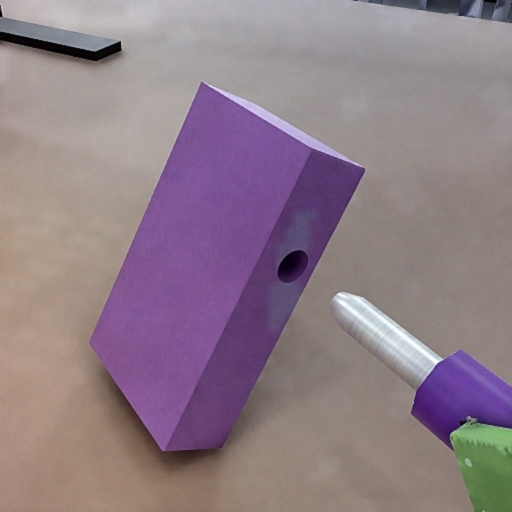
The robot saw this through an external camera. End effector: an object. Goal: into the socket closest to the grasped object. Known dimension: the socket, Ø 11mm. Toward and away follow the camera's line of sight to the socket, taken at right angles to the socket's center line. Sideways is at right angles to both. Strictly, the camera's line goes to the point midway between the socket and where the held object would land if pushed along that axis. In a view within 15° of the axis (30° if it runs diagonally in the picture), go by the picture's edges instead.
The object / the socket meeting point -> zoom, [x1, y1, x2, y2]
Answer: [180, 200, 410, 430]
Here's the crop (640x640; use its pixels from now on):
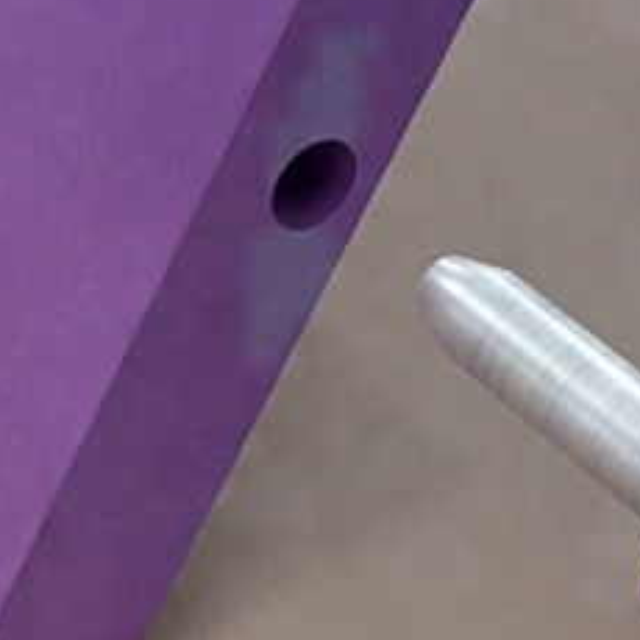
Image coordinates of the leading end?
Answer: (437, 280)
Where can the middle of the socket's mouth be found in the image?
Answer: (314, 185)
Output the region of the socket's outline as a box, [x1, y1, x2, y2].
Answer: [271, 139, 356, 231]
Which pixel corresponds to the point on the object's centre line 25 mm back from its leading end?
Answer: (627, 433)
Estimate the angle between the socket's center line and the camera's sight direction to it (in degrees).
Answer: 50°
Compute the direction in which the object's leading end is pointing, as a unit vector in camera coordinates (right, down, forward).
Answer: [-0.60, -0.50, 0.63]
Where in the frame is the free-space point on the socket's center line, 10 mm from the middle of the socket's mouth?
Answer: (372, 233)
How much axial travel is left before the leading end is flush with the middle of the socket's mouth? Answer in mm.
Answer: 21.4 mm
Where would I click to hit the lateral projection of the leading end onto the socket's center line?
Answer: (443, 292)
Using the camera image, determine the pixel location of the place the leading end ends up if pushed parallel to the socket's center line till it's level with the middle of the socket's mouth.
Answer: (308, 174)
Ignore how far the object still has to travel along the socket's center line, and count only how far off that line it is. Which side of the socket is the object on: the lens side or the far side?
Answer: the lens side
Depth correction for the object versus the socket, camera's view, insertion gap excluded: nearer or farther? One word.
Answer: farther
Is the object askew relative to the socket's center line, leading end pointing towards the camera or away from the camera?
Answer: towards
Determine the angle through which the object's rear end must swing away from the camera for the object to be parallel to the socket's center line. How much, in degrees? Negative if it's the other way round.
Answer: -4
